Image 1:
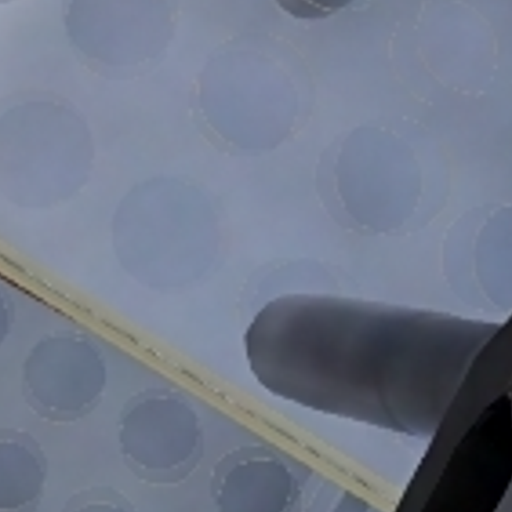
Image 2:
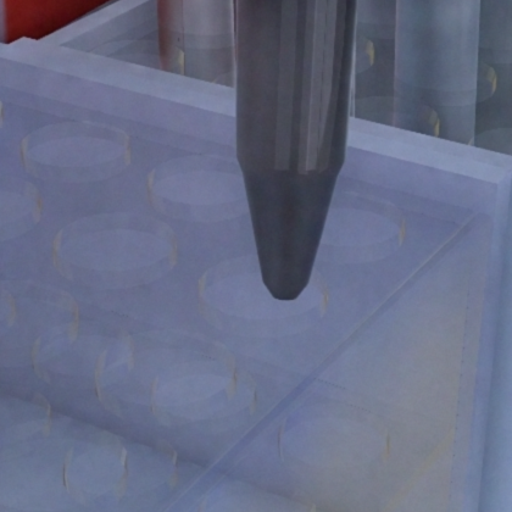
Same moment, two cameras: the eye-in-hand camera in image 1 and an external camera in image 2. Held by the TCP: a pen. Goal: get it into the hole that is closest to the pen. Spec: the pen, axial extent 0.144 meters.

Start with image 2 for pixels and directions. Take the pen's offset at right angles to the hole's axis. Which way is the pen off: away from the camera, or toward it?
toward

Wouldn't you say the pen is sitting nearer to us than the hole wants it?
Yes

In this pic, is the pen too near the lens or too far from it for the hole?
Too near

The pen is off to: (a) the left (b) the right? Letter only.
b

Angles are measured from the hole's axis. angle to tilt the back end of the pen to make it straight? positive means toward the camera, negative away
+12°
